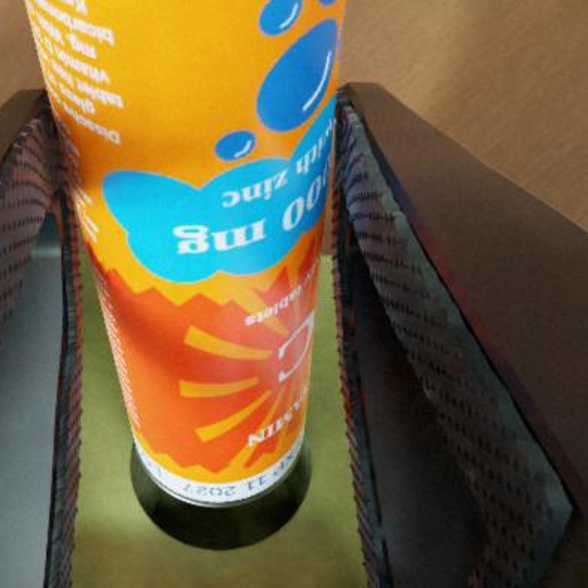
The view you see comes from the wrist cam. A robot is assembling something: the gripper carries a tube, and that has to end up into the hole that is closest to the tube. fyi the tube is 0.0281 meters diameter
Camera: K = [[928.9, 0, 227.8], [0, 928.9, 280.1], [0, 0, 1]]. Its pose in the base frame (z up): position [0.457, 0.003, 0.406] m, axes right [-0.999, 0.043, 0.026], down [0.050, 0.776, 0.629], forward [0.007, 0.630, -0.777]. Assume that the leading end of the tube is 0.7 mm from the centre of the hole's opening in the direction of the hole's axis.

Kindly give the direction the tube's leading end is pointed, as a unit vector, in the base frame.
[0.01, 0.96, -0.27]

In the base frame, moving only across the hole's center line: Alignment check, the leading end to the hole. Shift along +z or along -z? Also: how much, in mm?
+z, 5 mm

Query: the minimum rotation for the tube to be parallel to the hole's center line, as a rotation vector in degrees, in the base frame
[-1, 0, 0]

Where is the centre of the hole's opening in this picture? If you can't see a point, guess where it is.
(221, 459)

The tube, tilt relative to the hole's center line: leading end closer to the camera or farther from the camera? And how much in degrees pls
Closer, 1°

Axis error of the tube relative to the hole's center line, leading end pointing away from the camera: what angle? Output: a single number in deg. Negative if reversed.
-1

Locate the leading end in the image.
(219, 425)

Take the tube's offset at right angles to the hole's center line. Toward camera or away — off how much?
6 mm away from the camera.

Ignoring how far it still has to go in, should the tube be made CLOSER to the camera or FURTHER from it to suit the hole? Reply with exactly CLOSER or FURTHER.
CLOSER

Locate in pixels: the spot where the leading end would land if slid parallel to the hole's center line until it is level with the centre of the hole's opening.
(219, 427)

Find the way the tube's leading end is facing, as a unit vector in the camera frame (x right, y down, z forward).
[0.03, 0.57, 0.82]

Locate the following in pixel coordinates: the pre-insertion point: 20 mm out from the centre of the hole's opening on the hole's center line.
(216, 404)

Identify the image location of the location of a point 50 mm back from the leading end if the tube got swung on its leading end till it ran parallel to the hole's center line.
(205, 246)
